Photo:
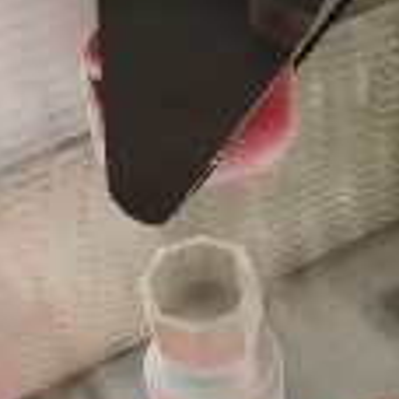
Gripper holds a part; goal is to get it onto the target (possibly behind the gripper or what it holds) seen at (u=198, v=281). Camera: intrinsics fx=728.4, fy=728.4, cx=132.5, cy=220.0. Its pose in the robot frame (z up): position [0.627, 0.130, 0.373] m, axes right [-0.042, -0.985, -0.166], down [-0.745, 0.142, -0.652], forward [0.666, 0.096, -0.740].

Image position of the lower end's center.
(192, 139)

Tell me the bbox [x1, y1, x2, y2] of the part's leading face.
[95, 99, 293, 190]

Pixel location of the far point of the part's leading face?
(183, 100)

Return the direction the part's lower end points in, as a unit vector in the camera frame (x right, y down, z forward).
[0.11, 0.84, 0.54]

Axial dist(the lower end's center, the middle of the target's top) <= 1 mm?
no

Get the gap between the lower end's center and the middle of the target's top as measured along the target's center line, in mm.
28 mm

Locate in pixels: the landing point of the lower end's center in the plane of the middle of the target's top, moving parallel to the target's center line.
(213, 283)

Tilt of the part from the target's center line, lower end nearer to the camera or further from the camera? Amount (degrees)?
nearer, 15.5°

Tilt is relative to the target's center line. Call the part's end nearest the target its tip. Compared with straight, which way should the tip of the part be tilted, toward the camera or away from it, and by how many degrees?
Away from the camera, 15.5°

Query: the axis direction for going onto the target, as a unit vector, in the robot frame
[0.00, 0.00, -1.00]

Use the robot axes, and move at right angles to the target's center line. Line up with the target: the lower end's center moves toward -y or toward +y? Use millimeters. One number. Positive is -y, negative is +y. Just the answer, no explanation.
-2

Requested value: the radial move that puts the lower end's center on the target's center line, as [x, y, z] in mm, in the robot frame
[0.8, 2.1, 0.0]

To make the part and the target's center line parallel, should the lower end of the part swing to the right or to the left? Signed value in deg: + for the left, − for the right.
-3.8

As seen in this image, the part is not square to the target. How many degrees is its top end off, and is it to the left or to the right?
3.8 degrees, to the right

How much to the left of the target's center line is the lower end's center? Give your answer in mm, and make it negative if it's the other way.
-2

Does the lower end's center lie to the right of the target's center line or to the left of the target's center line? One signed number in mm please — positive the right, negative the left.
2

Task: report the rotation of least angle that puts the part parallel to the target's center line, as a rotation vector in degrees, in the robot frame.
[-4, -16, 0]
